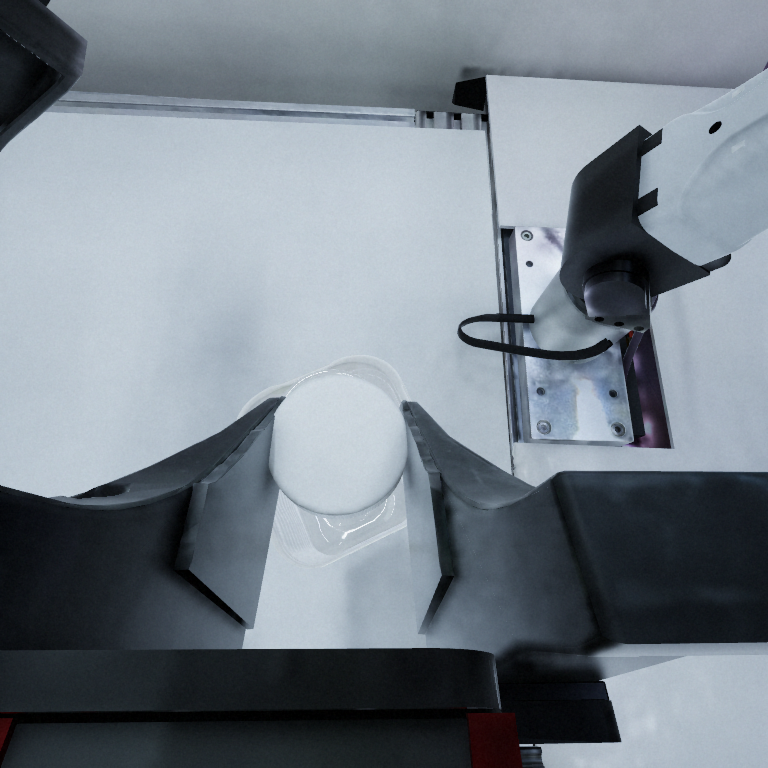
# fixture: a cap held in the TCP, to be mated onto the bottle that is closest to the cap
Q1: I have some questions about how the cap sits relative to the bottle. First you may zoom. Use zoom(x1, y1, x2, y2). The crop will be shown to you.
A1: zoom(180, 310, 480, 610)
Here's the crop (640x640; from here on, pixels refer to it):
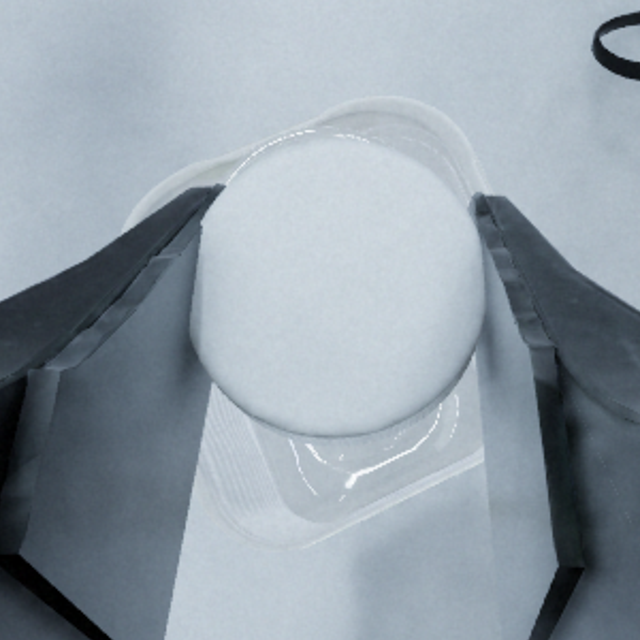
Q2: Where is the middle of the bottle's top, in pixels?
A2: (322, 236)
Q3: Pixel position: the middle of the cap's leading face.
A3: (341, 299)
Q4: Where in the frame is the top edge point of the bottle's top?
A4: (326, 124)
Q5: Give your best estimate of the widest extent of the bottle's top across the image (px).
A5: 239 px
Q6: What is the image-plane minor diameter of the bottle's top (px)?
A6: 228 px
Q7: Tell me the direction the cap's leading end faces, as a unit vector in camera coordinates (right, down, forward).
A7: [-0.04, 0.34, 0.94]
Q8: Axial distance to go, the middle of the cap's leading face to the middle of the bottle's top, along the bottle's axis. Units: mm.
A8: Hard to tell from nearly end-on: about 0 to 12 mm. A side view would help.
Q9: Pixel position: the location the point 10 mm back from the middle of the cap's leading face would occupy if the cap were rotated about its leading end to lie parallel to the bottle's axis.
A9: (337, 285)
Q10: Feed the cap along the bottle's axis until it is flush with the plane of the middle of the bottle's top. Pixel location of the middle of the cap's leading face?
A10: (343, 308)
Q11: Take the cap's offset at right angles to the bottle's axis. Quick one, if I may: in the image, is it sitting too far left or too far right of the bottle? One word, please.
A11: right
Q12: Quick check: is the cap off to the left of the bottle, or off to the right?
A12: It's off to the right.
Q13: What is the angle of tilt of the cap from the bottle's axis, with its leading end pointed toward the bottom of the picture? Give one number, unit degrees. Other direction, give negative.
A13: 1
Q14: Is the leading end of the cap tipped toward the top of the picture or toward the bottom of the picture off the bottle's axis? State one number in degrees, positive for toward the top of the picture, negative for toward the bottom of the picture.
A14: -1
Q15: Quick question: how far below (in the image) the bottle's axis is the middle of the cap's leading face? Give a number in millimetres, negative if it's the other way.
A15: 10.6
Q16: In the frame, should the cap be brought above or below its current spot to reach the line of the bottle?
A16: Above
